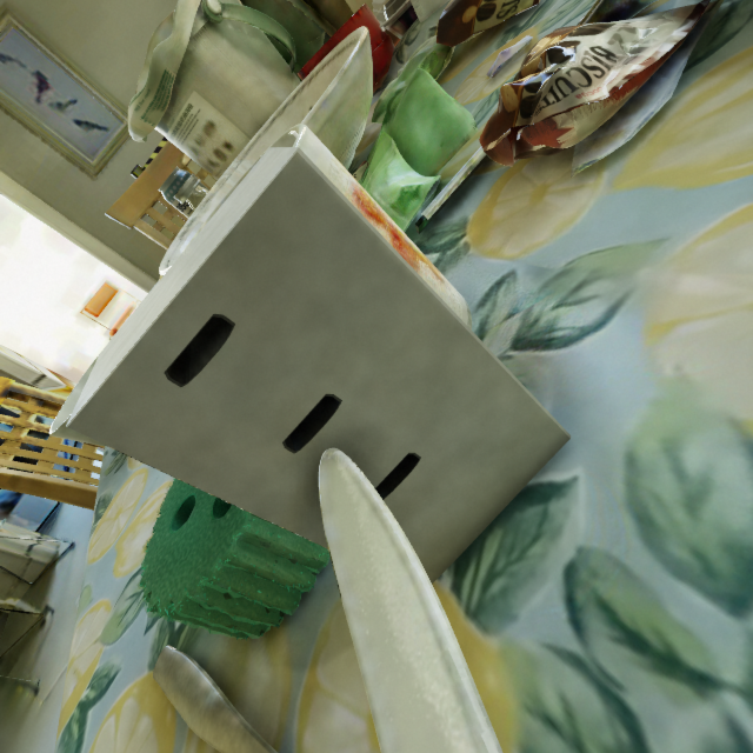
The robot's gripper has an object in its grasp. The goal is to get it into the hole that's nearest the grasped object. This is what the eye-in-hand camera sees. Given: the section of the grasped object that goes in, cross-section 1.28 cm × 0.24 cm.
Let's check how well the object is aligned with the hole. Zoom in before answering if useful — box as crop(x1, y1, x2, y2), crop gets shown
crop(210, 360, 450, 600)
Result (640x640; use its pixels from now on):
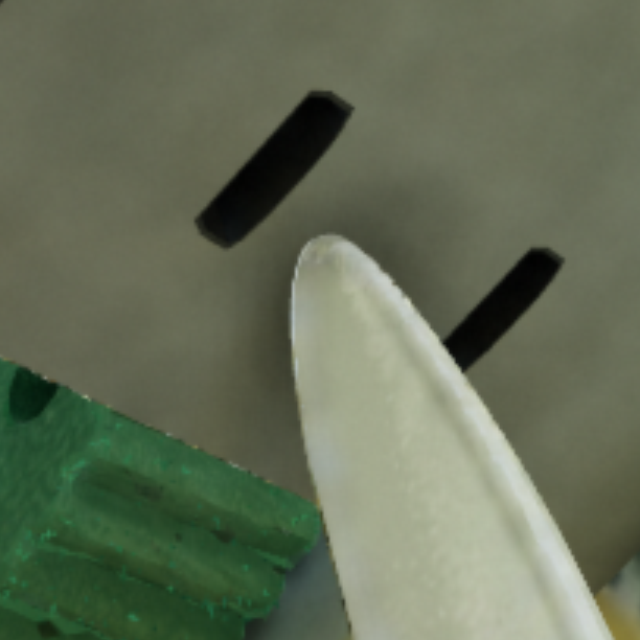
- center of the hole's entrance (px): [275, 170]
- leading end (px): [314, 243]
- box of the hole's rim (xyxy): [201, 96, 345, 240]
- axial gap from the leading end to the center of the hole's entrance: 2.5 mm
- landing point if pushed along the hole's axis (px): [307, 227]
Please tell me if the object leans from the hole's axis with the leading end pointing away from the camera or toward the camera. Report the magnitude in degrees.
toward, 1.3 degrees
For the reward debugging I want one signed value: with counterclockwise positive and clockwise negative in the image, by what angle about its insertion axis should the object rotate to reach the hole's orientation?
5.6°
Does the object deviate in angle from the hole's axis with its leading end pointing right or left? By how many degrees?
right, 1.4 degrees
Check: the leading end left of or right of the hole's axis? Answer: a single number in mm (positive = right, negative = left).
0.6
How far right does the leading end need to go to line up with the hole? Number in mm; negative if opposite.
-0.6
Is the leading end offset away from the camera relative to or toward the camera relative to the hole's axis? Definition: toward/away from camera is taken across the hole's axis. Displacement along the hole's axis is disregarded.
away
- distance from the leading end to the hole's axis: 6.7 mm
